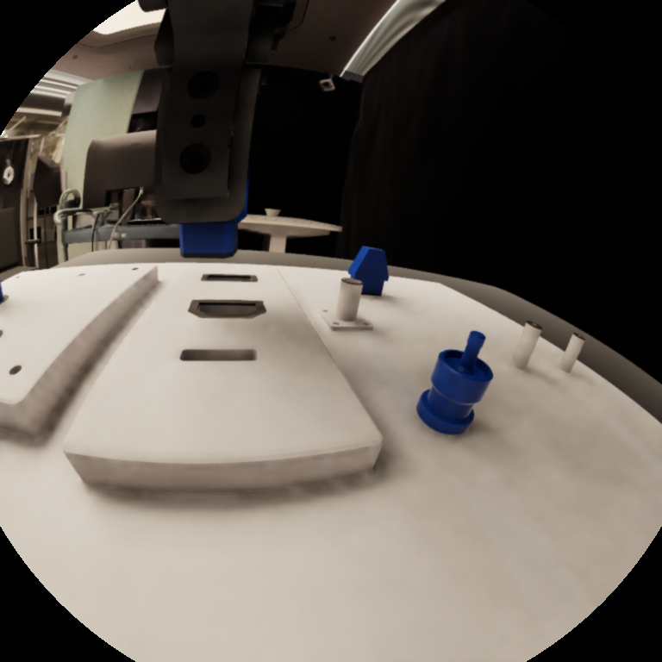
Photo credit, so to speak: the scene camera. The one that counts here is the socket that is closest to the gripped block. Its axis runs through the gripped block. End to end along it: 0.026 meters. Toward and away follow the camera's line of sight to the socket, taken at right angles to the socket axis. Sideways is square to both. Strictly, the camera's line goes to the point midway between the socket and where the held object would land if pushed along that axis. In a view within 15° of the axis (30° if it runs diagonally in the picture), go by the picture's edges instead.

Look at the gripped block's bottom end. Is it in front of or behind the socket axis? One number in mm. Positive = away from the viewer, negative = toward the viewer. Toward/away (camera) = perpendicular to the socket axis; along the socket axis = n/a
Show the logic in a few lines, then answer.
Bottom at (208, 253), socket at (226, 308)
Gap along the axis ≈ 15.8 mm
Pushed straight in, it lands at (207, 304)
Its miss has a component of 3.8 px away from the viewer
Scale that way ≈ 1.14 px/mm
Offset = 3.8 / 1.14 = 3.3 mm
=> 3.3
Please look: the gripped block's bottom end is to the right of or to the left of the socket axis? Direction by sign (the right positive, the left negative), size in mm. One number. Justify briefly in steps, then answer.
Bottom at (208, 253), socket at (226, 308)
Gap along the axis ≈ 15.8 mm
Pushed straight in, it lands at (207, 304)
Its miss has a component of 19.1 px to the left
Scale that way ≈ 3.19 px/mm
Offset = 19.1 / 3.19 = 6.0 mm
=> -6.0
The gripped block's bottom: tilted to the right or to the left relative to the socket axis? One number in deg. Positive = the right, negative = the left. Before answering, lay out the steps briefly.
Bottom at (208, 253)
10 mm back along its center line: (207, 220)
If it were straight, that would be at (210, 219)
The difference has a component of 2.7 px to the left
At about 3.44 px/mm, that's 2.7 / 3.44 = 0.8 mm
Its tail end leans asin(0.8 / 10) = 5° that way, so its bottom points to the right
=> 5
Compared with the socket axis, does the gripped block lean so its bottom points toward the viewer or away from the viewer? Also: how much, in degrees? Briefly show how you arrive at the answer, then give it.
If it were straight, the gripped block would be seen about 81° from end-on
It's seen about 73° from end-on
Its tail end leans 81 - 73 = 8° toward the viewer, so its bottom points away from the viewer
=> 8 deg away
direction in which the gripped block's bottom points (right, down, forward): [-0.14, 0.83, 0.54]
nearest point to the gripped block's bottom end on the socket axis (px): (228, 256)
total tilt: 9 deg
